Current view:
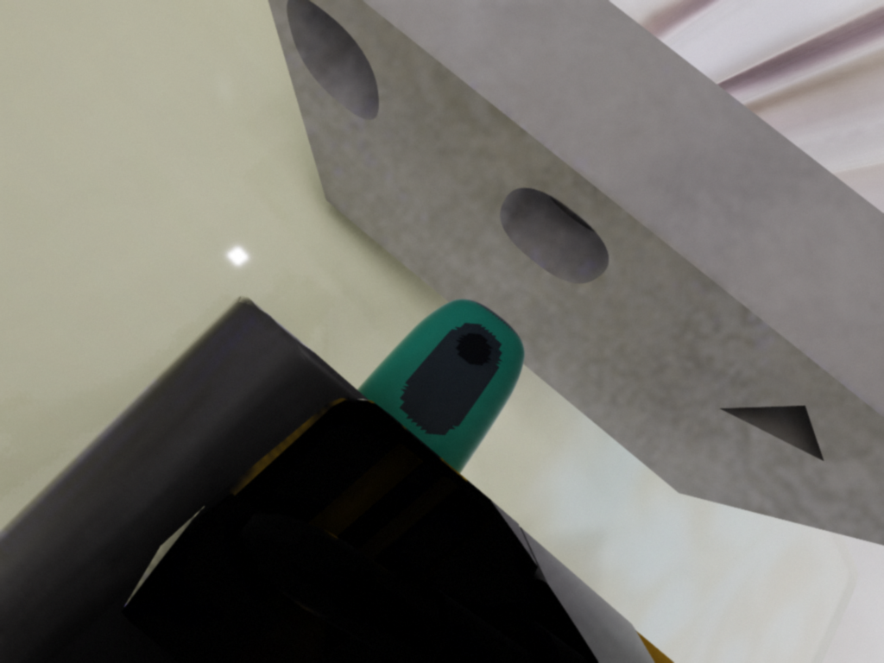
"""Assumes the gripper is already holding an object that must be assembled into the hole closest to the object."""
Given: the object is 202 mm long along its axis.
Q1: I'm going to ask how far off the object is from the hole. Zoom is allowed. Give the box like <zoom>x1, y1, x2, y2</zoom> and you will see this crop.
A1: <zoom>290, 110, 700, 520</zoom>
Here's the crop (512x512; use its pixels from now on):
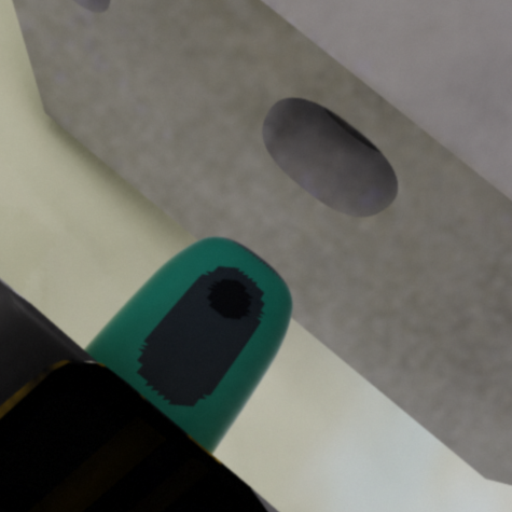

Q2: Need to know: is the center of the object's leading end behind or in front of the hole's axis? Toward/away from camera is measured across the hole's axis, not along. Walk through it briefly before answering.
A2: Leading end at [255, 262], hole at [325, 161]
Gap along the axis ≈ 26.2 mm
Pushed straight in, it lands at [328, 172]
Its miss has a component of 6.3 px away from the viewer
Scale that way ≈ 2.73 px/mm
Offset = 6.3 / 2.73 = 2.3 mm
=> Behind

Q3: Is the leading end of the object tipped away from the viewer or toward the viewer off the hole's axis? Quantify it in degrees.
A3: 2° away
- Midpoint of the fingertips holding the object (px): [108, 424]
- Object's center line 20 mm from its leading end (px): [194, 340]
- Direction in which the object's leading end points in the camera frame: [0.61, -0.74, 0.27]
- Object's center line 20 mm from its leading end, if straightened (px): [192, 339]
